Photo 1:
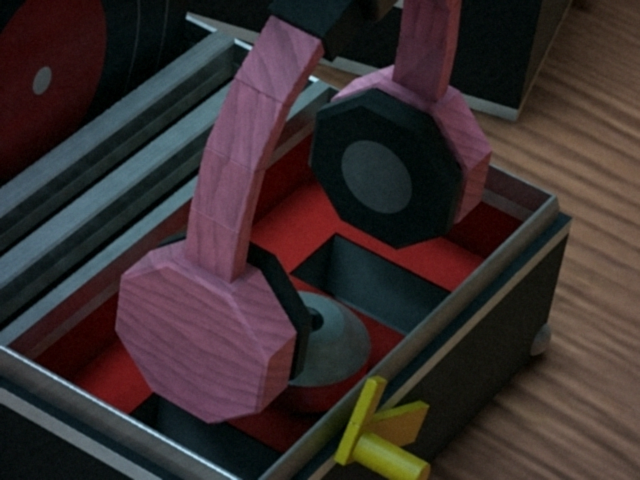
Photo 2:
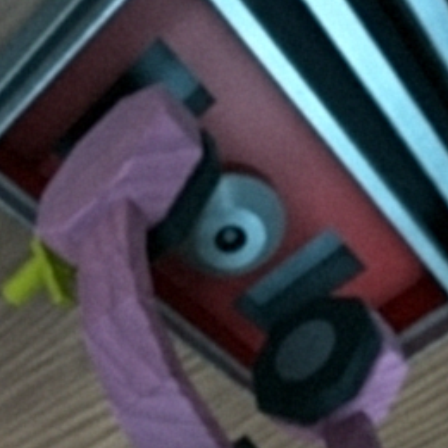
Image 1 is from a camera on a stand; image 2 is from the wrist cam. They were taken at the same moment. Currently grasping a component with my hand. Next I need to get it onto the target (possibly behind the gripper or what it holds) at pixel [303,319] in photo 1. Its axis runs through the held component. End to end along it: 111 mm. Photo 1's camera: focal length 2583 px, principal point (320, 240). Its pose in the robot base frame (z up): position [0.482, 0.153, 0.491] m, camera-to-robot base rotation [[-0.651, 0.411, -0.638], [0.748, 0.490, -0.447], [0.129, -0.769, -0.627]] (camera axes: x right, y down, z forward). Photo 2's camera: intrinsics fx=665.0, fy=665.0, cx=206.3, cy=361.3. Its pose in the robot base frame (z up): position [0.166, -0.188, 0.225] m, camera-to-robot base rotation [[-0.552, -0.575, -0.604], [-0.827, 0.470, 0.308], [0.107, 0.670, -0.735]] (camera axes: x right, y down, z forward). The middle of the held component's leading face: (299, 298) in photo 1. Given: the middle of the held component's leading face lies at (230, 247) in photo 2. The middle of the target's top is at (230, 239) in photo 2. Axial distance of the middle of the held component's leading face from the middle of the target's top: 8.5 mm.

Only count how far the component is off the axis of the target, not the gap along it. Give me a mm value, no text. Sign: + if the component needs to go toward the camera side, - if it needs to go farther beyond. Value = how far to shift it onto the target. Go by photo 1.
-2.1

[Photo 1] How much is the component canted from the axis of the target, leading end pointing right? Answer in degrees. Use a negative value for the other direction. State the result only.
-0.4

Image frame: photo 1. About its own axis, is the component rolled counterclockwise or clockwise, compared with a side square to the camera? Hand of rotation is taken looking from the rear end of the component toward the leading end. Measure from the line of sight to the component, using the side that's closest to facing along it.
clockwise

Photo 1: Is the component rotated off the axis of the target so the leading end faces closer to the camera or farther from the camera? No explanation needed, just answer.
farther

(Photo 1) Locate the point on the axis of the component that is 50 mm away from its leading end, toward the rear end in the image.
(324, 153)

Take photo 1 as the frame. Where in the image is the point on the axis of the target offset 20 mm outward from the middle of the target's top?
(313, 261)

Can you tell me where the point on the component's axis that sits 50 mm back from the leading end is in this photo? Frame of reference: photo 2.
(250, 354)

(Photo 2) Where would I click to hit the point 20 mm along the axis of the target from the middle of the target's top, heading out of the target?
(239, 275)

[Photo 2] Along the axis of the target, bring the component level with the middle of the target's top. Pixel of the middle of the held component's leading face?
(227, 232)

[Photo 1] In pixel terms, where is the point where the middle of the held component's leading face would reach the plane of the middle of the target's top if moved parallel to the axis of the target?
(295, 323)

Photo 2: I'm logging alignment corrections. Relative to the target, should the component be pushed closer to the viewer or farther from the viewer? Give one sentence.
It should be pushed farther from the viewer.
